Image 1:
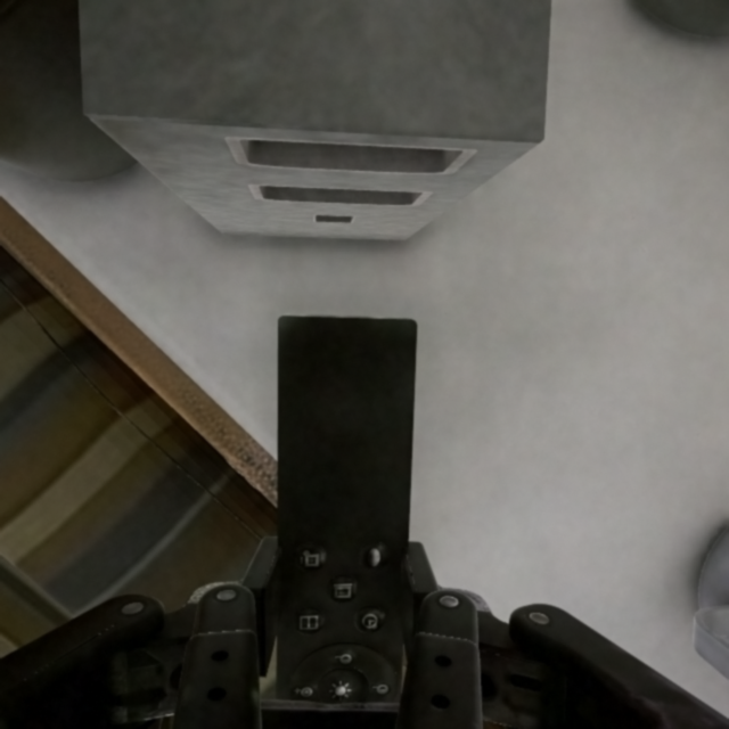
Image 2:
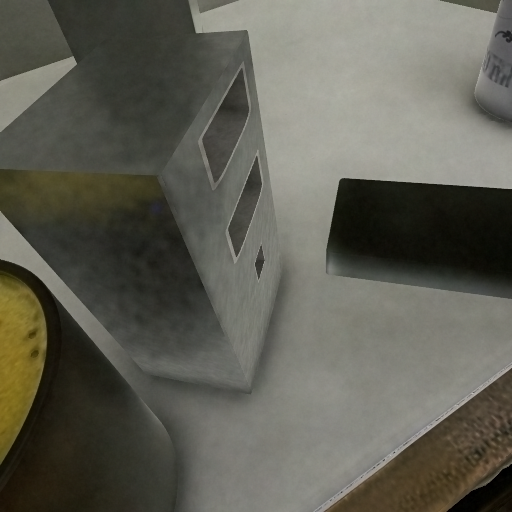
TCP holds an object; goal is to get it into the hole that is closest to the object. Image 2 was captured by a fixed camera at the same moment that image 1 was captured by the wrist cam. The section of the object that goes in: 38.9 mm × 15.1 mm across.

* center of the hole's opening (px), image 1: (340, 196)
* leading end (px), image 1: (347, 316)
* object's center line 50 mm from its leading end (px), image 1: (342, 481)
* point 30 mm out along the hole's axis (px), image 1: (338, 311)
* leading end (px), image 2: (332, 225)
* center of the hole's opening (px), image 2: (247, 205)
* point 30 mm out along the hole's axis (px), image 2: (327, 210)
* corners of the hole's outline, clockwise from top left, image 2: (257, 154), (262, 187), (237, 261), (227, 228)
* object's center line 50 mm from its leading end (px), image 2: (476, 240)
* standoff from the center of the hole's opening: 31.3 mm
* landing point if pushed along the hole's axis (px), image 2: (253, 219)
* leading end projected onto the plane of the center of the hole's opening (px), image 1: (348, 205)
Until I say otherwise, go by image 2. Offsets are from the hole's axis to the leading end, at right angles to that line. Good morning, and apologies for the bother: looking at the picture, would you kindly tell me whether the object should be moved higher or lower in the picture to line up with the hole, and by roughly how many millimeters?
Higher, by 5.3 mm
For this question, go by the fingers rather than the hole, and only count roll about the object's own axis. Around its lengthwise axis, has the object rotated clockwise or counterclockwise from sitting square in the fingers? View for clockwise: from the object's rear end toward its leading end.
clockwise
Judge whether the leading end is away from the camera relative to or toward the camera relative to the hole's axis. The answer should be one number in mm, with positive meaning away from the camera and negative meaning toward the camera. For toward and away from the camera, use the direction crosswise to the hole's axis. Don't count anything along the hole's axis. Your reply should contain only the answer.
9.6
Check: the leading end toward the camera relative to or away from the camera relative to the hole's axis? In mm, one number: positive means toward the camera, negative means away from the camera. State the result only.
-9.6
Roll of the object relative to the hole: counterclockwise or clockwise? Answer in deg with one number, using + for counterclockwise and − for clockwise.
1
